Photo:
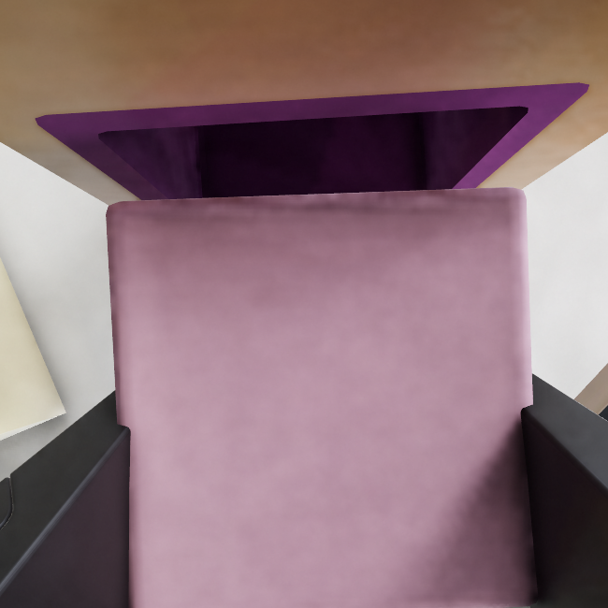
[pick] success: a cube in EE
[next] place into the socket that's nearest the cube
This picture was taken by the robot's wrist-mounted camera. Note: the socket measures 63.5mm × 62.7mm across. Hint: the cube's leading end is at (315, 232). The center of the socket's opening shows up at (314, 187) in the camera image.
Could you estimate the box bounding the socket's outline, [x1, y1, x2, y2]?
[91, 105, 534, 228]
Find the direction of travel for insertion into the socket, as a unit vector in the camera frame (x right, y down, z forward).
[-0.07, -1.00, -0.02]
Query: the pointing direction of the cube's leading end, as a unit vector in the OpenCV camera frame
[-0.04, -1.00, -0.03]
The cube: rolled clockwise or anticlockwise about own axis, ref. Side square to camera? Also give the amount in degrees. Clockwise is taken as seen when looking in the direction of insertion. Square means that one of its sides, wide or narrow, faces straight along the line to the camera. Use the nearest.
1 deg clockwise
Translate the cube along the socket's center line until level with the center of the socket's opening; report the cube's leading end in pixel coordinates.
(312, 186)
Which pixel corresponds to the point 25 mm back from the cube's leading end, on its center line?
(320, 351)
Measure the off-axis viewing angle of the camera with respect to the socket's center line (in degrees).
73
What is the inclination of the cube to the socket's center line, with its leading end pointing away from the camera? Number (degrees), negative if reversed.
-1
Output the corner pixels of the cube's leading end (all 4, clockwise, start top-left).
(101, 198), (529, 182), (423, 250), (204, 258)
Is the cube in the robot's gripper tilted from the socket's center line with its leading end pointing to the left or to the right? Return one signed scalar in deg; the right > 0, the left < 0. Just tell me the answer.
1
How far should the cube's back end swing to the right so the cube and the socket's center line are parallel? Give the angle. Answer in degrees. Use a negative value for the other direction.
1
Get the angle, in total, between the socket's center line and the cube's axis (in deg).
1
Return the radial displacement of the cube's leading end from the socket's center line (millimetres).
0.8
